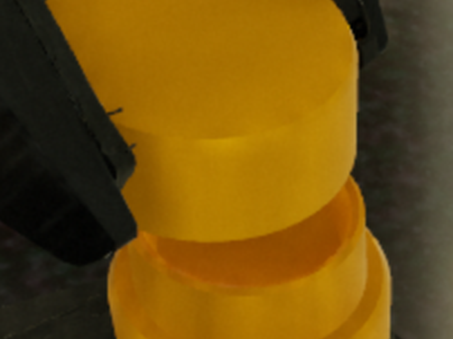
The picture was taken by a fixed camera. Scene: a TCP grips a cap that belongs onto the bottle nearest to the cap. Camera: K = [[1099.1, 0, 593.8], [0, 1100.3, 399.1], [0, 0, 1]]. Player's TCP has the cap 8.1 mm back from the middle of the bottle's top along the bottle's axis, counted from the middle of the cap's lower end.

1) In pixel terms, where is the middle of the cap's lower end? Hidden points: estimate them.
(210, 137)
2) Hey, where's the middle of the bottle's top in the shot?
(247, 205)
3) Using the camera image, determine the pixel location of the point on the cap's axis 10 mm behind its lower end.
(202, 56)
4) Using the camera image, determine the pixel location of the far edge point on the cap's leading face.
(201, 44)
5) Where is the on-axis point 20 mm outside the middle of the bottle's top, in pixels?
(234, 51)
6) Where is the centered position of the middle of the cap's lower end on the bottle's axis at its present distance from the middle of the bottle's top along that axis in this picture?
(242, 148)
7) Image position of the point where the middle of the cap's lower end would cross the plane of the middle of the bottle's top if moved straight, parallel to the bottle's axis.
(216, 195)
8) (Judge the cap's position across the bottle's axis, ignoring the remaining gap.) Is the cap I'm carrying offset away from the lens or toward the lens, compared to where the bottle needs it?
It's offset away from the lens.
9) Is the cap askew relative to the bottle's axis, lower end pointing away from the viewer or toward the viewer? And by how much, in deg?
1° away
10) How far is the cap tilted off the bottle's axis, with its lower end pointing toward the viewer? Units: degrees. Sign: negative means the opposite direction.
-1
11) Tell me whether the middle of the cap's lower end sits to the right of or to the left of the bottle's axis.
Left
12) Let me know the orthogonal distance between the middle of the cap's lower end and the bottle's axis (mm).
3.5
